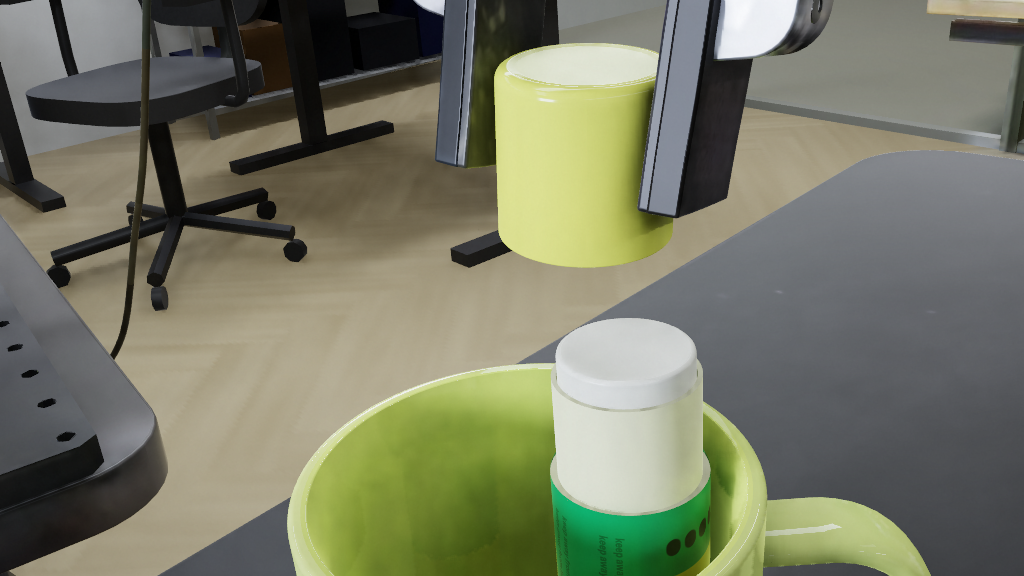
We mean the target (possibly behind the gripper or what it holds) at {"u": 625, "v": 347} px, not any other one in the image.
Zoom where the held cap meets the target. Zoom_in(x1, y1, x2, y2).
zoom_in(380, 0, 920, 540)
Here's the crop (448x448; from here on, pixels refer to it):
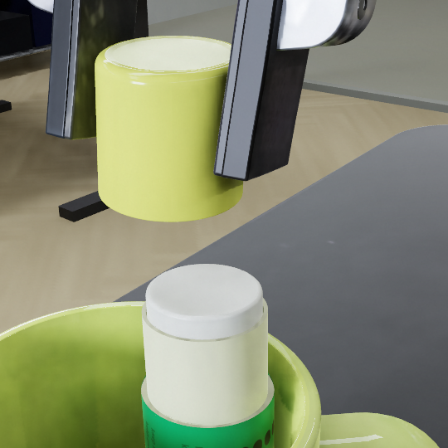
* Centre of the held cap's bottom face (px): (170, 189)
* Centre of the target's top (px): (203, 288)
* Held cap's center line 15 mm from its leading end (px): (170, 123)
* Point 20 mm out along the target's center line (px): (201, 201)
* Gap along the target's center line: 19.3 mm
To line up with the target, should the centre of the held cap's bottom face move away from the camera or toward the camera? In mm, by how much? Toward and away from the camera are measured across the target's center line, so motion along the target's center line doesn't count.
8.7 mm toward
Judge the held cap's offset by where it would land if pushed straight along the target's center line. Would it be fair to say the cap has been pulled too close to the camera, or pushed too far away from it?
pushed
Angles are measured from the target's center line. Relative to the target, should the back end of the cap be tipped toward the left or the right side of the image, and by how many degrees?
Toward the left side, 3 degrees
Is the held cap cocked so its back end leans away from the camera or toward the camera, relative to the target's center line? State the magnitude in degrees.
4 deg toward
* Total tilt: 5 deg
